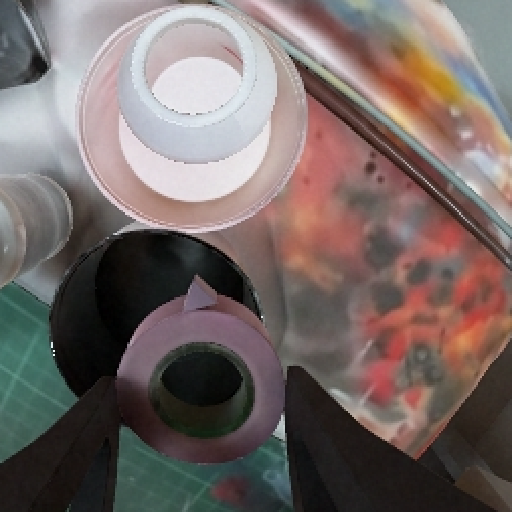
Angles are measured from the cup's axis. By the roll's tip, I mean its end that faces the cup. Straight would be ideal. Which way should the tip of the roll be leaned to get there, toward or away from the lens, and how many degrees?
Toward the lens, 6°
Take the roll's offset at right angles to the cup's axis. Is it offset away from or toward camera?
Away
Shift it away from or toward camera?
Toward
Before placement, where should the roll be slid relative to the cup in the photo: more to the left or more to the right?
It should be slid more to the left.
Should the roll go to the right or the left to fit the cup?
It should go to the left.
